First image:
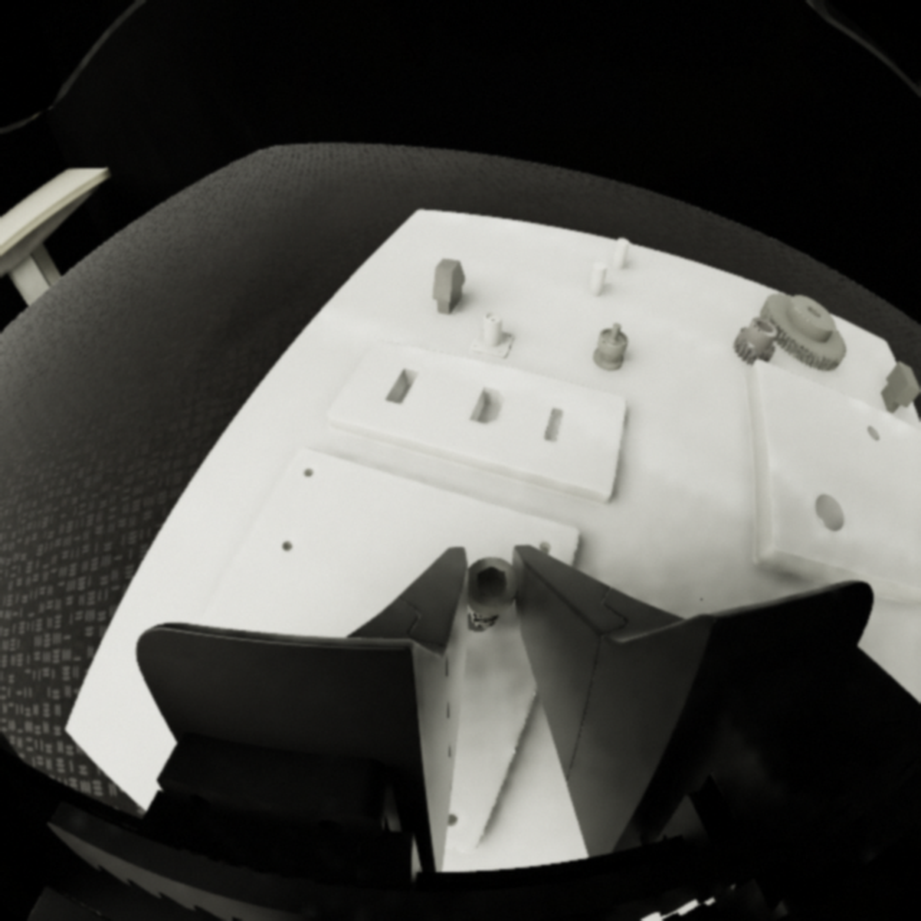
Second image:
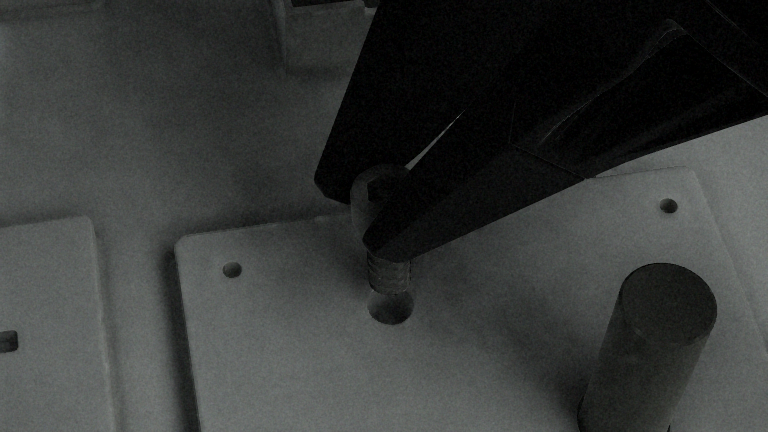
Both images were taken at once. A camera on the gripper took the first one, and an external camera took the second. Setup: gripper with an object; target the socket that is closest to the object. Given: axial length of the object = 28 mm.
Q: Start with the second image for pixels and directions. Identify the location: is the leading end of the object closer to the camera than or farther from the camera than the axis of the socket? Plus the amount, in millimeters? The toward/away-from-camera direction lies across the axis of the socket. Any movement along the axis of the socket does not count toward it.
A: Farther, 2 mm
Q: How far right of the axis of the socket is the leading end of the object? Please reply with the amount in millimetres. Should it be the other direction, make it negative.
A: 0
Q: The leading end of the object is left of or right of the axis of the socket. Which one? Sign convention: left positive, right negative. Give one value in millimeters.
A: 0
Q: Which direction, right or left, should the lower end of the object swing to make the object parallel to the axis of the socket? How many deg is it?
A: Left, 4 degrees
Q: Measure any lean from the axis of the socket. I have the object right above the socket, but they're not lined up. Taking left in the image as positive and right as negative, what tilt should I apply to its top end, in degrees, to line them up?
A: -4°
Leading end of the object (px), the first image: (483, 614)
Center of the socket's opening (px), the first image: (478, 617)
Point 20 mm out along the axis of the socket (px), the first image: (478, 600)
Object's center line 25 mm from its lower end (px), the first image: (490, 585)
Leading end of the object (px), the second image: (389, 279)
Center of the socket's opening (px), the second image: (390, 304)
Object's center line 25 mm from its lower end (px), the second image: (386, 201)
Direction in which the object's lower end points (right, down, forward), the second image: [0.02, 0.59, 0.81]
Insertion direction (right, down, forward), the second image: [-0.04, 0.57, 0.82]
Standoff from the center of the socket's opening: 6 mm
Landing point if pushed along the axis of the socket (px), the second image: (388, 296)
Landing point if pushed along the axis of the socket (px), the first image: (483, 619)
